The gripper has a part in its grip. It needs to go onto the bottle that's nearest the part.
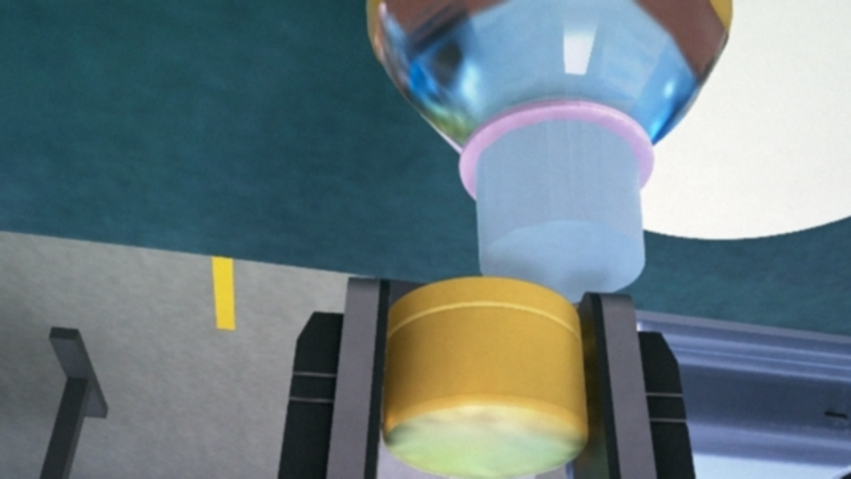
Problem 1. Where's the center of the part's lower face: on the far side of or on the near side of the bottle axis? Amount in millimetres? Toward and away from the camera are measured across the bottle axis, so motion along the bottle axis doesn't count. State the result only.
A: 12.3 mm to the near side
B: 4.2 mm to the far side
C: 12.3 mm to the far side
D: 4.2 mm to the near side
B
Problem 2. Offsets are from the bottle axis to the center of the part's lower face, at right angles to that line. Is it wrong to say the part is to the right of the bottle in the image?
Yes
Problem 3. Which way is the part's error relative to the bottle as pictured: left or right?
Left
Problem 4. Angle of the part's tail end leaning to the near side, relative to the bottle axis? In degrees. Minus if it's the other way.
1
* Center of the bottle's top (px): (561, 265)
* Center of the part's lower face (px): (481, 325)
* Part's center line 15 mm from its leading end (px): (482, 410)
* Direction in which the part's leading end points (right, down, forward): [0.02, -0.83, 0.56]
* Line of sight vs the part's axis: 62 degrees
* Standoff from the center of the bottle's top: 8.8 mm
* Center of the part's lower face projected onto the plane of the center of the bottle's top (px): (481, 279)
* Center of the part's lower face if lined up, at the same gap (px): (563, 312)
